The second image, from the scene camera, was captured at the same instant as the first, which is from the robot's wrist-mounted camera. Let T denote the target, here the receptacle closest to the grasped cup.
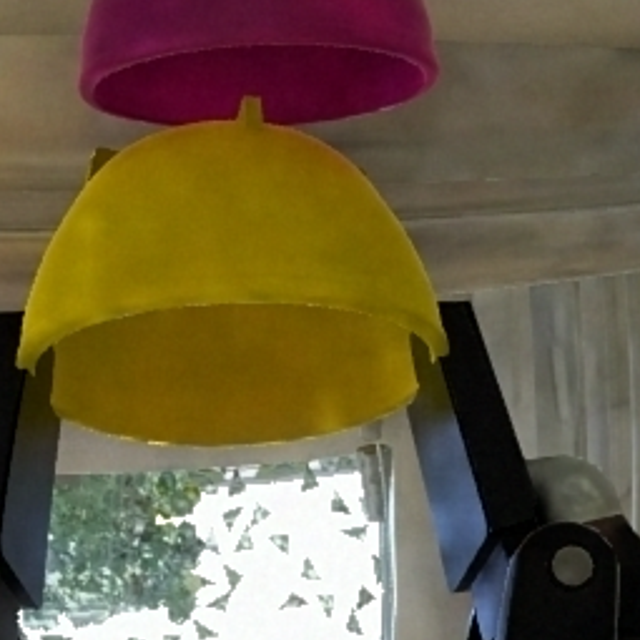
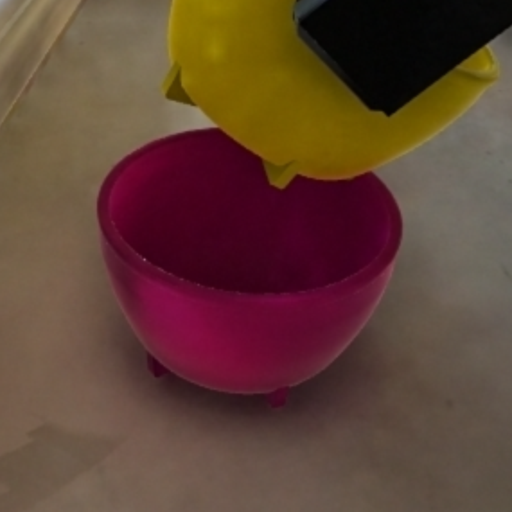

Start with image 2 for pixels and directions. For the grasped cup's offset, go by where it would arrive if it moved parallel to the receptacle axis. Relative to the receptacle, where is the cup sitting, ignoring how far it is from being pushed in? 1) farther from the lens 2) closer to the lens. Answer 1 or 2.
1
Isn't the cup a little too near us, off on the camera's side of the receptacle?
No
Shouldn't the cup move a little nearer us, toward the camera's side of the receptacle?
Yes
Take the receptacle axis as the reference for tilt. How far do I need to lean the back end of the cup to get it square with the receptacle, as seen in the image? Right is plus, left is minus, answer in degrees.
-28°
